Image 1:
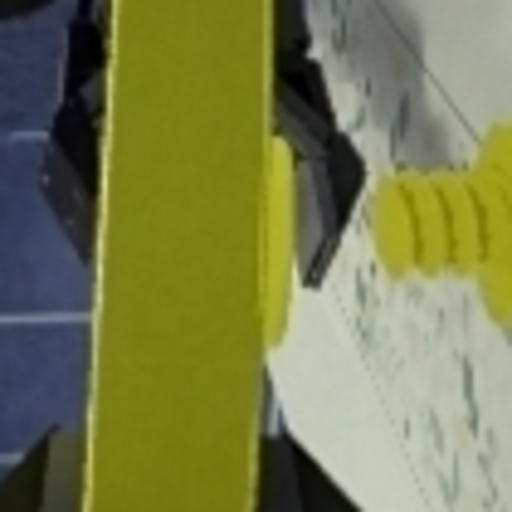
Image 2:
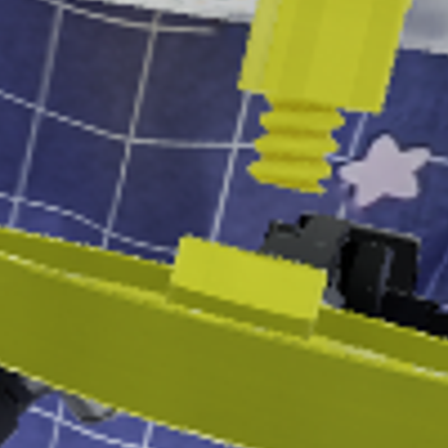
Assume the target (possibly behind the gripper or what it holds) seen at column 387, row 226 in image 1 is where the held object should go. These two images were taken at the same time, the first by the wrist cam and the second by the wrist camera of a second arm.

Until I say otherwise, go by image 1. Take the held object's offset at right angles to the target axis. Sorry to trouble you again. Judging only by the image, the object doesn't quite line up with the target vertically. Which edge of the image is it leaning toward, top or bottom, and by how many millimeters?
Bottom, 3 mm

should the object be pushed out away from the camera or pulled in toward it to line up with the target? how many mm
pulled in toward the camera, 5 mm

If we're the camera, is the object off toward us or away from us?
away from us

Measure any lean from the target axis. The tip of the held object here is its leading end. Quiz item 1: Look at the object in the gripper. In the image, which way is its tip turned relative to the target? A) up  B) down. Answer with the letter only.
B

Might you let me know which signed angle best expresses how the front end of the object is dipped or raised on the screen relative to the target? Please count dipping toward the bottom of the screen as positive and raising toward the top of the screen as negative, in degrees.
+4°

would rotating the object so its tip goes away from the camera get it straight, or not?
yes

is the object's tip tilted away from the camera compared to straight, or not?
no
